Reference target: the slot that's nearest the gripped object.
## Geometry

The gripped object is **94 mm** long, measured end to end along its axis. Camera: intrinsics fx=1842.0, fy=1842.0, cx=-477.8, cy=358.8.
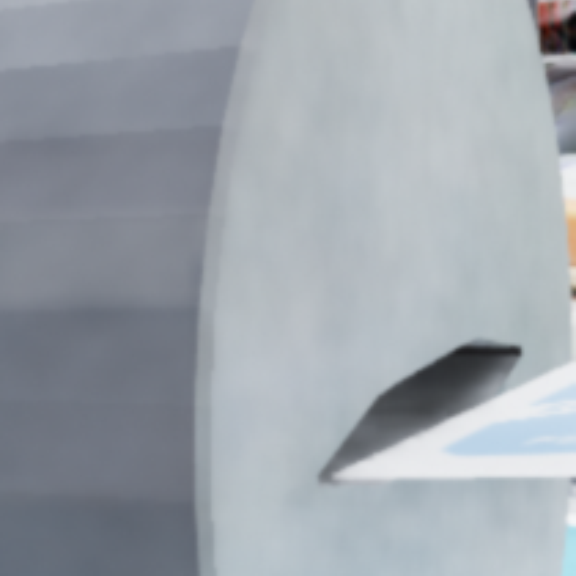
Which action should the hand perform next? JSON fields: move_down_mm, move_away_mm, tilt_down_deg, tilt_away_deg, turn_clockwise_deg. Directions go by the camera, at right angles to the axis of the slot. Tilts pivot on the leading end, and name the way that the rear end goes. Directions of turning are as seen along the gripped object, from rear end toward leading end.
{"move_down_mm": 0.2, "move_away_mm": 10.4, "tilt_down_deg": 4, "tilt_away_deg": 8, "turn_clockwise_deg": 0}
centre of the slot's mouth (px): (433, 407)
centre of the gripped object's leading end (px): (480, 406)
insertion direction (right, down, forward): [-0.74, -0.01, 0.67]
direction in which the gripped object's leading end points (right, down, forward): [-0.65, 0.06, 0.76]
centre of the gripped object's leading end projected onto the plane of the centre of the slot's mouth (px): (388, 403)
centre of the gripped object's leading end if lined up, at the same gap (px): (521, 410)
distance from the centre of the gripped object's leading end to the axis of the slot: 10.5 mm
